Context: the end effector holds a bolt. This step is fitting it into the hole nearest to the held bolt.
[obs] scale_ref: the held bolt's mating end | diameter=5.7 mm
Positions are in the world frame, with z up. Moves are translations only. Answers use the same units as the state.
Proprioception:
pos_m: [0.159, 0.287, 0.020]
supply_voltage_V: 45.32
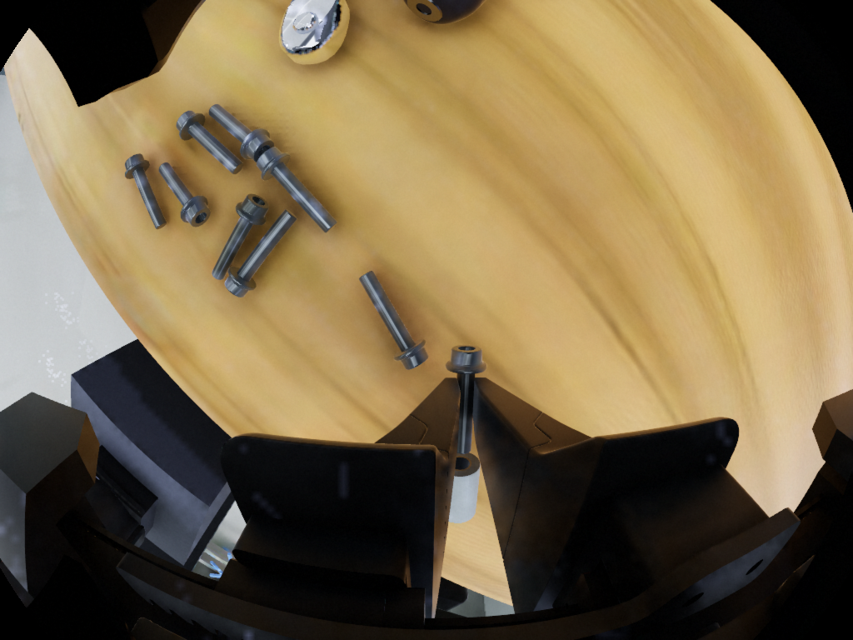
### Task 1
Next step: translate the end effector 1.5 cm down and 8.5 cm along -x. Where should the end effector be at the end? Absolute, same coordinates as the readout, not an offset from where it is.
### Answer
[0.074, 0.287, 0.005]
